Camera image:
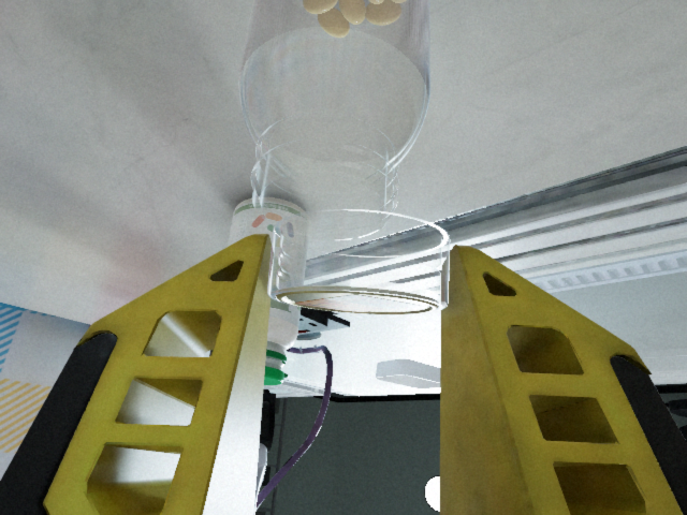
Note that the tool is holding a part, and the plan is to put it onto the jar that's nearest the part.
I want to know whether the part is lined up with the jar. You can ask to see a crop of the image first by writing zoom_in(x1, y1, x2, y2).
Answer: zoom_in(250, 10, 660, 420)
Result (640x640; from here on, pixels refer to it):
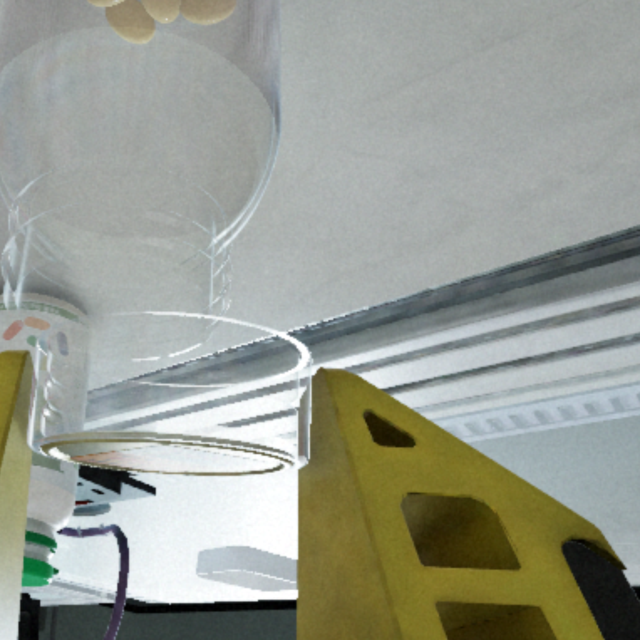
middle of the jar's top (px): [113, 313]
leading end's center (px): [172, 355]
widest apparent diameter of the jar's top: 221 px
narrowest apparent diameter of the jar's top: 110 px
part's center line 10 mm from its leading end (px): [168, 424]
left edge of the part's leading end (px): [37, 345]
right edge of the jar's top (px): [223, 322]
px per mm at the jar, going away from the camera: 3.3
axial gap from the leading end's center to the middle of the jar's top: 7.9 mm
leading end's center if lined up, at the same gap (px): [108, 359]
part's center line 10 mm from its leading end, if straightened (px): [168, 420]
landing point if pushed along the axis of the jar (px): [175, 307]

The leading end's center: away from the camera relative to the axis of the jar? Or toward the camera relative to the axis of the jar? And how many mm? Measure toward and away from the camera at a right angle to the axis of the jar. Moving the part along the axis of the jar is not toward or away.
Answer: 3.2 mm toward

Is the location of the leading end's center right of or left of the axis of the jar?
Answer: right

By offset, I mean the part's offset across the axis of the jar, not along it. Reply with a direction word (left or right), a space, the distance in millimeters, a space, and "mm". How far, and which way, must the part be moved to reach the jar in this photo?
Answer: left 9.2 mm

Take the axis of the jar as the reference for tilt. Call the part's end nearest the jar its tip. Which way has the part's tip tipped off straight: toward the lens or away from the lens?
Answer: Toward the lens, by 11°.

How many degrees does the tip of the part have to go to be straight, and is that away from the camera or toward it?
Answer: 11°, away from the camera
